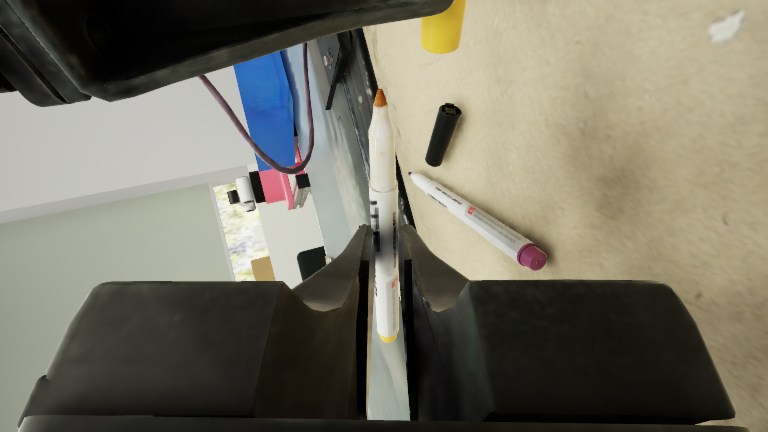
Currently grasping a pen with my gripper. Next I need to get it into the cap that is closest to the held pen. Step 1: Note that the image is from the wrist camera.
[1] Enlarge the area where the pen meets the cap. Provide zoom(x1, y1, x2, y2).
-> zoom(270, 0, 520, 250)
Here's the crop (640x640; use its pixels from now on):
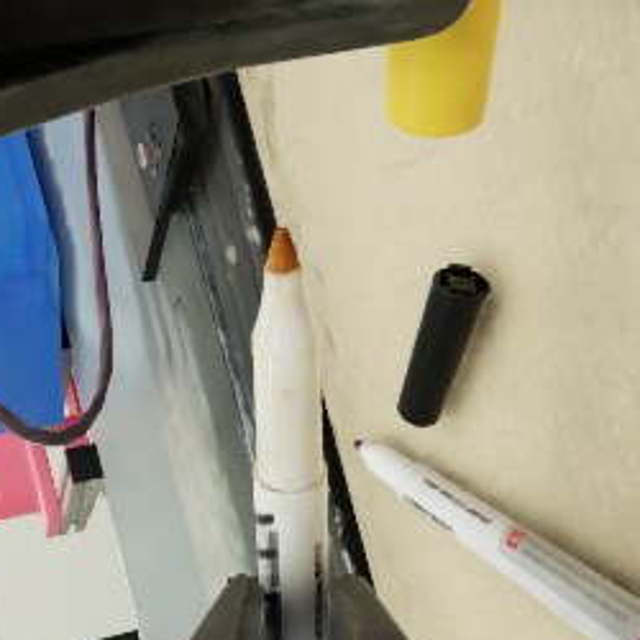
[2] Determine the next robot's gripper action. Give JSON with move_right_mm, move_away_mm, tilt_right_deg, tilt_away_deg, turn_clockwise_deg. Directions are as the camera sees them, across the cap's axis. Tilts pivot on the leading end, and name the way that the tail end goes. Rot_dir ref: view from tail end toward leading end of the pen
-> {"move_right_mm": 16.2, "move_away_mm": 9.1, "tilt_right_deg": 0, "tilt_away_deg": 9, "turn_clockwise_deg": 0}
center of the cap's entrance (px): (435, 111)
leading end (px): (282, 227)
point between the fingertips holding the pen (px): (297, 566)
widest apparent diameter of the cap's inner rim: 88 px
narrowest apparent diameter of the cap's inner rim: 46 px
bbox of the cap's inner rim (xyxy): [392, 88, 479, 134]
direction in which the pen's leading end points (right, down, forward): [-0.02, -0.73, -0.69]
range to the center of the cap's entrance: 11.7 cm
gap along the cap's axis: 8.3 mm
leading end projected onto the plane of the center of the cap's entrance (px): (279, 157)
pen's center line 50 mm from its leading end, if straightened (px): (294, 518)
